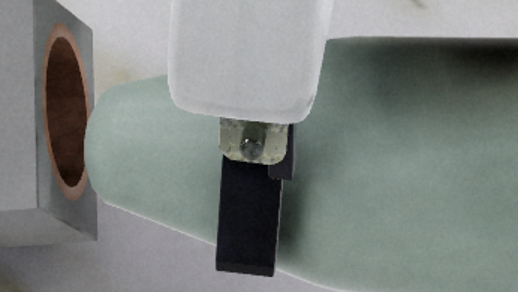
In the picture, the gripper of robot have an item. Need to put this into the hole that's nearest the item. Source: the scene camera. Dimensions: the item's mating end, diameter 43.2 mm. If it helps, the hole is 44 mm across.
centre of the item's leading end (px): [85, 141]
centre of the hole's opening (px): [67, 111]
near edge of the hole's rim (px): [46, 113]
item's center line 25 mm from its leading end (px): [171, 148]
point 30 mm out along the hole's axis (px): [167, 103]
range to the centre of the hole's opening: 88.3 cm
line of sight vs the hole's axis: 75°
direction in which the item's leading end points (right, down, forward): [-0.98, -0.08, 0.18]
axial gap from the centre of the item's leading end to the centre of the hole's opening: 8.5 mm
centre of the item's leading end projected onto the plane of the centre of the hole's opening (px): [56, 143]
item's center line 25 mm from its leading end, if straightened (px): [170, 135]
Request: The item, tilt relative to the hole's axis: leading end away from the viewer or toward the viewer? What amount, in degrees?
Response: 5° toward
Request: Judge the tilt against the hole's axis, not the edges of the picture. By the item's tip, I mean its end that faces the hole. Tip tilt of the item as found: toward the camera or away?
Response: As found, the tip is tilted 5° toward the camera.
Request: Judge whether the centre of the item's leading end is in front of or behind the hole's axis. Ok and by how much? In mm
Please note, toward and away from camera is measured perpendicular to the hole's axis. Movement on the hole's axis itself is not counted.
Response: 13.8 mm in front
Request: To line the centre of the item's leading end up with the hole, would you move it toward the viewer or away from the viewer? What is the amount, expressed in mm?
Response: 13.8 mm away
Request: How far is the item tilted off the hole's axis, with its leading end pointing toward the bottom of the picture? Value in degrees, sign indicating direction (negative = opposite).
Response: -9
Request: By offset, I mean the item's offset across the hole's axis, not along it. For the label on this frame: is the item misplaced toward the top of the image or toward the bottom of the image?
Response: Bottom
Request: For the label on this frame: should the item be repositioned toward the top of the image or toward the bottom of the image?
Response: Top
